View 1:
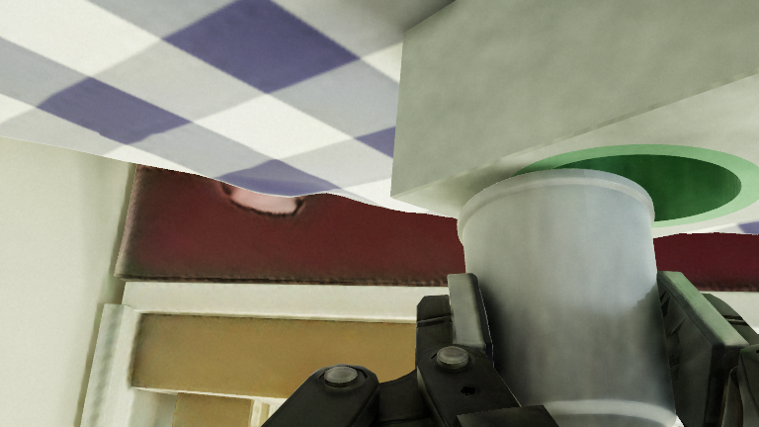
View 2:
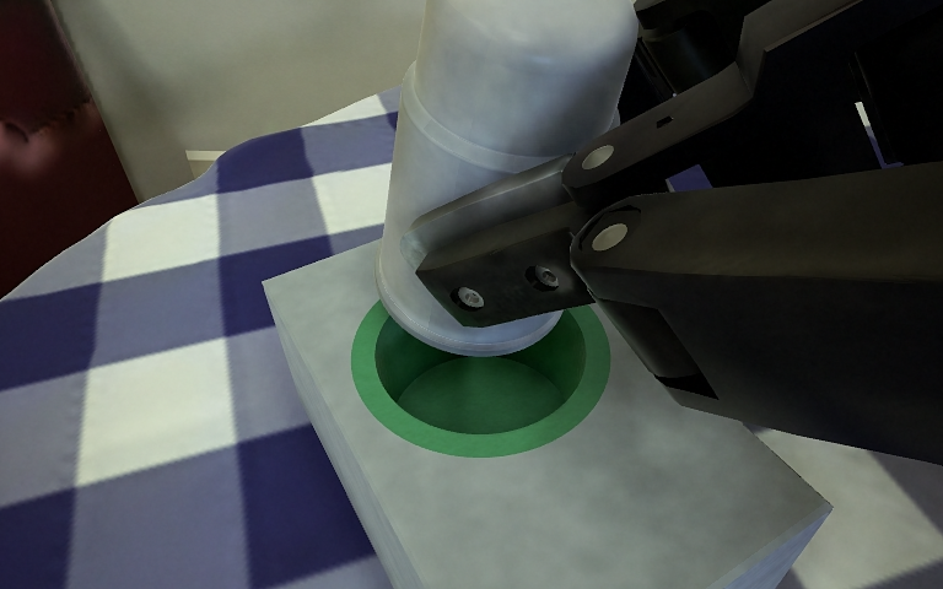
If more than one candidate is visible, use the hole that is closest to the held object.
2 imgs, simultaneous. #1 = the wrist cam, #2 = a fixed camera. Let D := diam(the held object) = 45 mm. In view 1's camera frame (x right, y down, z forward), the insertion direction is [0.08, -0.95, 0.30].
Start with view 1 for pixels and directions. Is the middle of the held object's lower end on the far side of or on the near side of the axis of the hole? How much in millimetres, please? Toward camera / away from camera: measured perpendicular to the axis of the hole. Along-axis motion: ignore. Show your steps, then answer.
View 1: leading end at [552, 219], hole at [629, 193]
View 2: leading end at [471, 275], hole at [480, 346]
Let g be the gap along the axis, d the offset away from view 1's camera, and s the offset to the right in view 1
s ≈ -17.1 mm
In view 1 it looks 5.7 mm out along the axis: 0.94 g + 0.33 d + 0.02 s = 5.7
In view 2 it looks -1.7 mm across the axis (right is positive): -0.99 d - 0.13 s = -1.7
Solving: g = 5.0 mm, d = 4.0 mm
Answer: far side, 4.0 mm

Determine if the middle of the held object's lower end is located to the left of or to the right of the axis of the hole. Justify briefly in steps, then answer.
Leading end at [552, 219], hole at [629, 193]
Gap along the axis ≈ 5.0 mm
Pushed straight in, it lands at [552, 199]
Its miss has a component of 76.5 px left
Scale that way ≈ 4.47 px/mm
Offset = 76.5 / 4.47 = 17.1 mm
Answer: left

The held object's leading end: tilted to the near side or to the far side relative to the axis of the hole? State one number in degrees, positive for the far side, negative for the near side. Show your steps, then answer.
If it were straight, the held object would be seen about 72° from end-on
It's seen about 62° from end-on
Its tail end leans 72 - 62 = 10° to the near side, so its leading end points to the far side
Answer: 10

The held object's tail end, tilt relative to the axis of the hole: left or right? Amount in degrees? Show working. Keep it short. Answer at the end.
Leading end at [552, 219]
30 mm back along its center line: [566, 340]
If it were straight, that would be at [551, 346]
The difference has a component of 16.2 px right
At about 4.68 px/mm, that's 16.2 / 4.68 = 3.5 mm
Its tail end leans asin(3.5 / 30) = 7° that way, so its leading end points left
Answer: right, 7°

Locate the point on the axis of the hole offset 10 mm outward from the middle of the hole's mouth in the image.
[630, 235]

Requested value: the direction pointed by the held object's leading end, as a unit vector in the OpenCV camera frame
[0.02, -0.87, 0.49]

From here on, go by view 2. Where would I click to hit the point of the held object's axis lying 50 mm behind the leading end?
[515, 90]

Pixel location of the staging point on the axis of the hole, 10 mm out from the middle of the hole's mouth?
[479, 313]

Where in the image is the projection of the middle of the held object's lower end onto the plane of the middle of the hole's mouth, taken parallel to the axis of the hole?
[472, 291]

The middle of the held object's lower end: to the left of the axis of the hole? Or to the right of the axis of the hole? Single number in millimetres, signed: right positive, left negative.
-1.6

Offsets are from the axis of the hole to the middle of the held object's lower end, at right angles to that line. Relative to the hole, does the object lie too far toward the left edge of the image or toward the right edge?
It lies too far toward the left edge.

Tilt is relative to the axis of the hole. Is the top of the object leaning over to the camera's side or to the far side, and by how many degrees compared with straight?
To the camera's side, 8 degrees.
